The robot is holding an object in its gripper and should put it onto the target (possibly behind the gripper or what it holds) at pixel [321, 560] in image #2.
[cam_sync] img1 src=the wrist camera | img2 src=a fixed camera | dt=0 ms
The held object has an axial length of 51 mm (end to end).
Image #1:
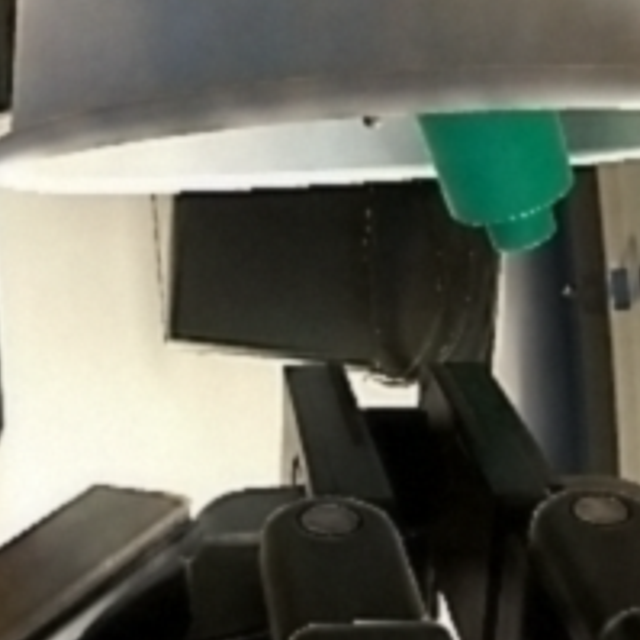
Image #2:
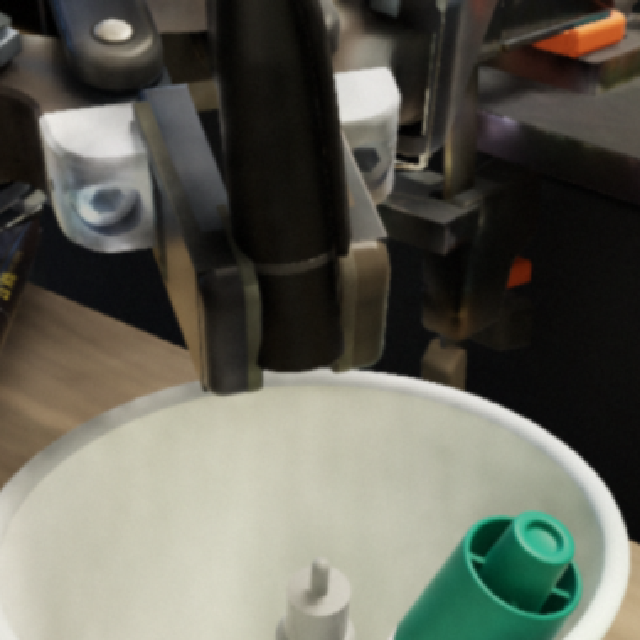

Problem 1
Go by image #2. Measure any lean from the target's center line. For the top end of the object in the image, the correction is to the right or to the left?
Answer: right
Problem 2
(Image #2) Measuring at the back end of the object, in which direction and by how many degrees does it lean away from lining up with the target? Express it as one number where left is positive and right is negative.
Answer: +5°
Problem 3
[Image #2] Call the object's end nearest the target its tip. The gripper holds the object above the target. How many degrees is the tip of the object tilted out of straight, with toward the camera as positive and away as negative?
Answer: +2°
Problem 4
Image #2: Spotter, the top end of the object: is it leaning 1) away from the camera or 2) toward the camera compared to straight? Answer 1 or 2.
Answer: 1
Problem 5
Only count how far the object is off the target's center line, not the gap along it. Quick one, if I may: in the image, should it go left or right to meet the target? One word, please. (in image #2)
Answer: right
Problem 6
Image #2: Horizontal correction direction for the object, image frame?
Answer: right
